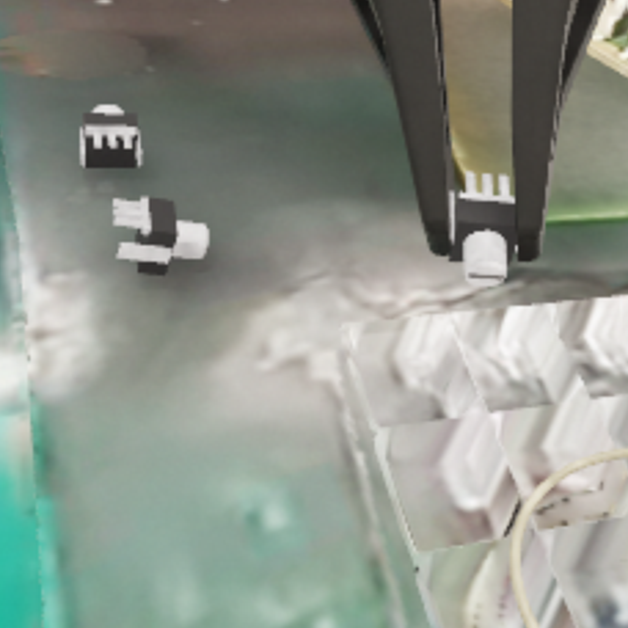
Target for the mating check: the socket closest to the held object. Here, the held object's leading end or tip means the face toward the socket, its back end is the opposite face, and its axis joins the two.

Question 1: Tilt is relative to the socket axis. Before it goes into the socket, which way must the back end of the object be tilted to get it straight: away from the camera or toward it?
The back end must be tilted 13° away from the camera.

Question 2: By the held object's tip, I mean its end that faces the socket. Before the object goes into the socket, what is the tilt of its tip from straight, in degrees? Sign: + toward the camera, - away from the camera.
-13°

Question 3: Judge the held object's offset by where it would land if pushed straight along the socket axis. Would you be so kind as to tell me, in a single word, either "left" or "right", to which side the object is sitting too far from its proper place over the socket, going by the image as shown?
right

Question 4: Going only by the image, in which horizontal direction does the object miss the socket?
Rightward

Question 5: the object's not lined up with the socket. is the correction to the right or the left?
to the left

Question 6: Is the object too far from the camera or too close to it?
Too far from the camera, by 2 mm.
